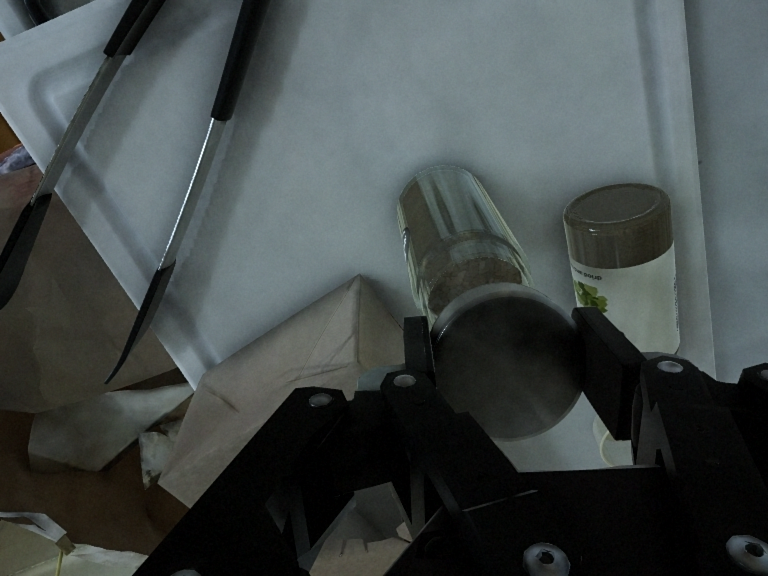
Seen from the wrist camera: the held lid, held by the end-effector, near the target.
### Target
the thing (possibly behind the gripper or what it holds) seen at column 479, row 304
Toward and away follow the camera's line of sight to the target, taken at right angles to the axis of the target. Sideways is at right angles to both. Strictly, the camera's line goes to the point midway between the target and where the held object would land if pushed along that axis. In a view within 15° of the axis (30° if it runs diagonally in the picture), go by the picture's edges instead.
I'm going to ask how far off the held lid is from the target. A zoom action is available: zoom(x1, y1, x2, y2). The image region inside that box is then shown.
zoom(300, 190, 610, 500)
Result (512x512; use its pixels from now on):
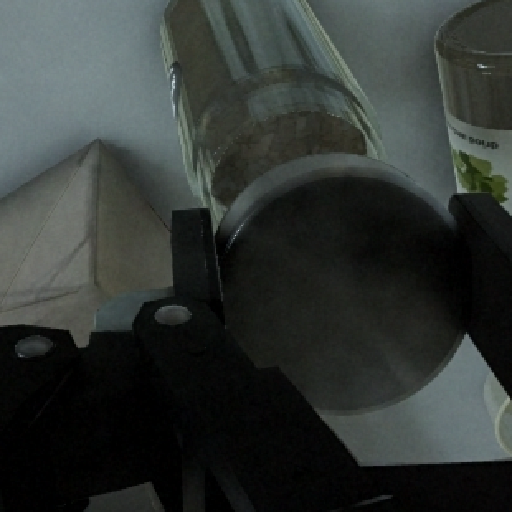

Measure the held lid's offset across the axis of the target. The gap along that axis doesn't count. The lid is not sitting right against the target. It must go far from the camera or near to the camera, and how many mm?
Near to the camera, by 2.4 mm.

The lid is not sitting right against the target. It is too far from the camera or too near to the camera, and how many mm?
Too far from the camera, by 2.4 mm.

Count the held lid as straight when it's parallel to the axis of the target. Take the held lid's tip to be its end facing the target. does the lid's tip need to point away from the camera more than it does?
no

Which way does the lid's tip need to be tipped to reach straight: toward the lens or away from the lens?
Toward the lens, by 19°.
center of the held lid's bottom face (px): (330, 272)
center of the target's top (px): (296, 188)
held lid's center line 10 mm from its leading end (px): (341, 290)
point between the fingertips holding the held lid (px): (326, 247)
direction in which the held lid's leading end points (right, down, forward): [0.01, -0.18, 0.98]
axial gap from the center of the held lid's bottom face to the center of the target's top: 26.4 mm
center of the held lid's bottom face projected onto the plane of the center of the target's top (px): (300, 197)
